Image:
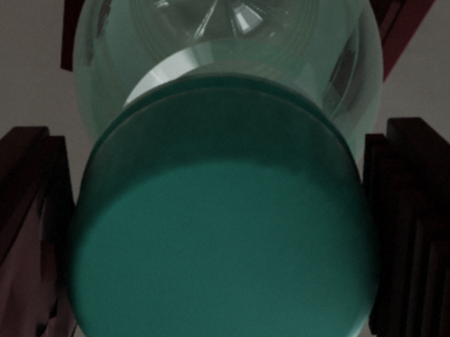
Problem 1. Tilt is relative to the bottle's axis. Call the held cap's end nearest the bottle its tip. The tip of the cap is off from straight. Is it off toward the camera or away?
toward
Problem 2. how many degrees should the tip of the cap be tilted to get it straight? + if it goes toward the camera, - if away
-5°
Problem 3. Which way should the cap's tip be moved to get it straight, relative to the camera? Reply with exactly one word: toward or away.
away
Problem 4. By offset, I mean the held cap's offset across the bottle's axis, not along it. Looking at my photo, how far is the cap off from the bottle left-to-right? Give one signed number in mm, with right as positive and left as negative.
-1.8 mm
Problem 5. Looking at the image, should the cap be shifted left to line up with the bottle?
No
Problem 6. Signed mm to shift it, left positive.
-1.8 mm
